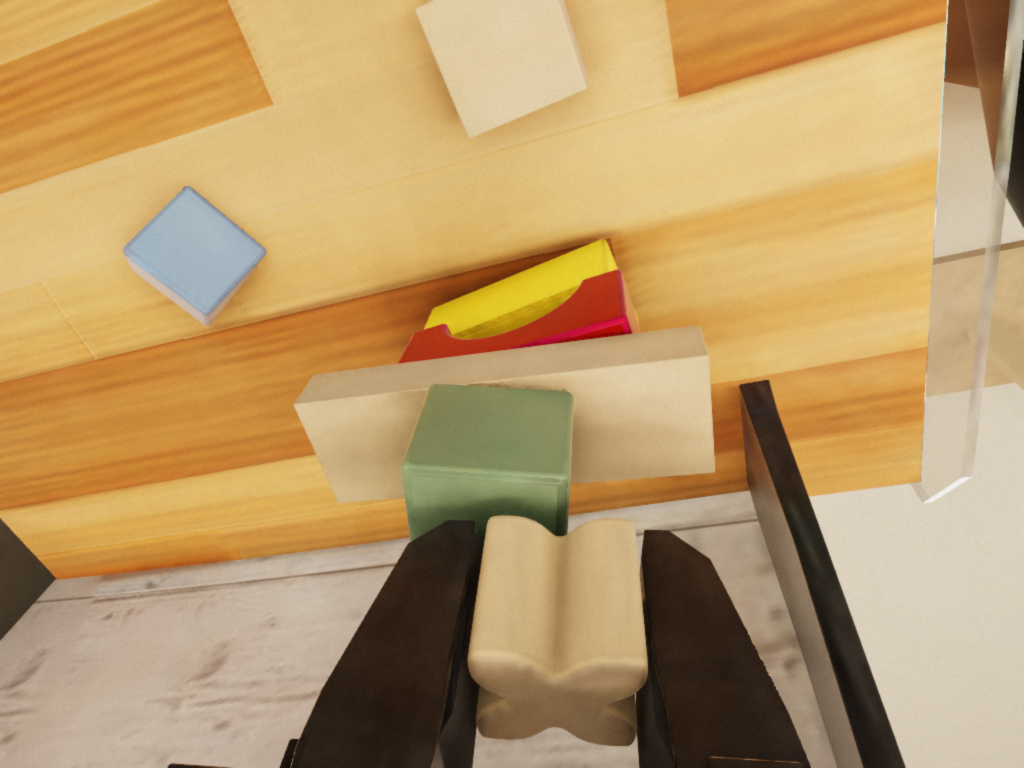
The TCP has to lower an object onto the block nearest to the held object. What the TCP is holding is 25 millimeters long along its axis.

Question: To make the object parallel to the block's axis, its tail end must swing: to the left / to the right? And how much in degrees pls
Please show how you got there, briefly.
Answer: Leading end at (559, 560)
20 mm back along its center line: (556, 671)
If it were straight, that would be at (554, 664)
The difference has a component of 3.5 px to the right
At about 6.78 px/mm, that's 3.5 / 6.78 = 0.5 mm
Its tail end leans asin(0.5 / 20) = 1° that way, so its leading end points to the left
Answer: Left, 1 deg
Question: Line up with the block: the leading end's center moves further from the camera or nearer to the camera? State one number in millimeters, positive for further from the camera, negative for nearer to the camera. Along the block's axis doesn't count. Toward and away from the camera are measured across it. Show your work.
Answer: Leading end at (559, 560), block at (486, 537)
Gap along the axis ≈ 3.0 mm
Pushed straight on, it lands at (560, 547)
Its miss has a component of 1.2 px further from the camera
Scale that way ≈ 3.97 px/mm
Offset = 1.2 / 3.97 = 0.3 mm
Answer: -0.3
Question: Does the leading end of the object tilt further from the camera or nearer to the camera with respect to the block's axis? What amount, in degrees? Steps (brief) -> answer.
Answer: If it were straight, the object would be seen about 48° from end-on
It's seen about 53° from end-on
Its tail end leans 53 - 48 = 5° further from the camera, so its leading end points nearer to the camera
Answer: Nearer, 5 deg
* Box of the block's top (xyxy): [399, 469, 570, 597]
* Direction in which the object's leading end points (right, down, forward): [0.08, -0.60, 0.79]
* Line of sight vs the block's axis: 46 deg
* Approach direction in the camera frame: [0.10, -0.53, 0.84]
